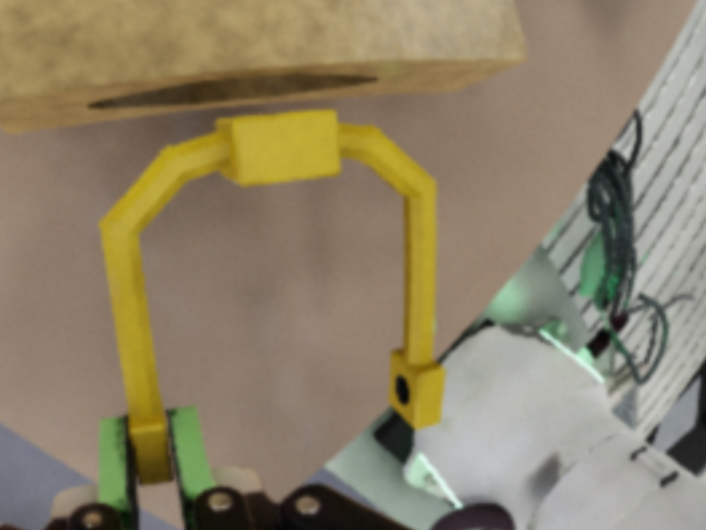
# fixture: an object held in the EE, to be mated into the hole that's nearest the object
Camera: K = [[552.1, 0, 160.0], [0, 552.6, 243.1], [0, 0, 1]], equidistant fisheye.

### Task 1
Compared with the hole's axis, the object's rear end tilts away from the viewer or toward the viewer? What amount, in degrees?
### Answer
away, 11.3°
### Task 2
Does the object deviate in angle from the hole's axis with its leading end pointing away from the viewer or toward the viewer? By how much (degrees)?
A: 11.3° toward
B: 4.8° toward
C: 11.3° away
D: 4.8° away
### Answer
A
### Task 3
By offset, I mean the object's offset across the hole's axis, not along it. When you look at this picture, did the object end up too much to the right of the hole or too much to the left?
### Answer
right
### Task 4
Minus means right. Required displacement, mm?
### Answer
7.4 mm
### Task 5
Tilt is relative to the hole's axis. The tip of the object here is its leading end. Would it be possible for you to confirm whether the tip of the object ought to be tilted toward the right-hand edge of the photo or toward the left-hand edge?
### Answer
It ought to be tilted toward the left-hand edge.
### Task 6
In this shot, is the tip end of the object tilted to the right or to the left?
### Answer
It's tilted to the right.
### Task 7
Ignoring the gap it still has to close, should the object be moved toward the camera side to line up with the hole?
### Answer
No
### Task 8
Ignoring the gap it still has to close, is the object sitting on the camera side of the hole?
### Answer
Yes
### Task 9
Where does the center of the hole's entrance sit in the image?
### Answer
(240, 89)
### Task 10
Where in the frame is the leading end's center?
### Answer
(272, 114)
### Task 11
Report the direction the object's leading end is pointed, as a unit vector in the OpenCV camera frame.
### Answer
[-0.12, -0.97, -0.22]
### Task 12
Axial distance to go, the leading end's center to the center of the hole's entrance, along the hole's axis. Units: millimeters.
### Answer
10.5 mm
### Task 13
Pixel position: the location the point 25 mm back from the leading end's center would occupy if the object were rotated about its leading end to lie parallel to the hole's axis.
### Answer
(286, 211)
